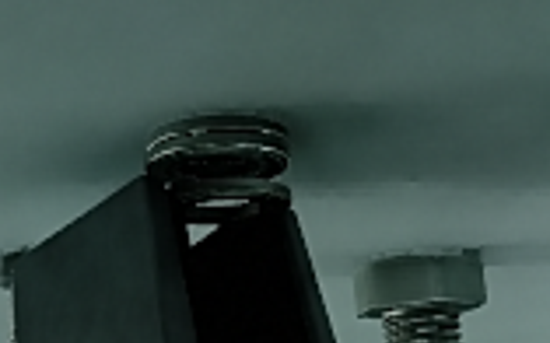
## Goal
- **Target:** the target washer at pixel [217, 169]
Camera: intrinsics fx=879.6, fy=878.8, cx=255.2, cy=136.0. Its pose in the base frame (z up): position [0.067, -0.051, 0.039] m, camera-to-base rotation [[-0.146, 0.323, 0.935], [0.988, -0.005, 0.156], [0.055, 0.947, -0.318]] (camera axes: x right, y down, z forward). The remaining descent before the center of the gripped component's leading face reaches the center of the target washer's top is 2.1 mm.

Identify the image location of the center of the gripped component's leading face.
[222, 196]
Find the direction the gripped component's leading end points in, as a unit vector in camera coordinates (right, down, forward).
[-0.06, -0.94, 0.32]
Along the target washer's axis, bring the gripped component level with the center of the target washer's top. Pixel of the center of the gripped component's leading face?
[221, 182]
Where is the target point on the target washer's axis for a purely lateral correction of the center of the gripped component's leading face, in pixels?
[217, 184]
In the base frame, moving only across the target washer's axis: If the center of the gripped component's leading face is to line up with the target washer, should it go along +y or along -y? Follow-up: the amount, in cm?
-y, 0.13 cm
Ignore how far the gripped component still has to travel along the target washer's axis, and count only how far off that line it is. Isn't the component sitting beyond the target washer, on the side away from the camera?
Yes
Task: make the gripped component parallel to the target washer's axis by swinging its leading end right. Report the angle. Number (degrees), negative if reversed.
0
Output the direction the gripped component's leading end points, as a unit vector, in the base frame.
[0.01, 0.00, -1.00]
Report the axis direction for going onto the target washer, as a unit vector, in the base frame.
[0.00, 0.00, -1.00]
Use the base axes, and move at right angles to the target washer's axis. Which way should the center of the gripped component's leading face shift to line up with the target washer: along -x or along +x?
-x
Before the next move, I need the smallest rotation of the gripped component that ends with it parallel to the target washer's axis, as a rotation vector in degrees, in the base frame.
[0, 0, 0]
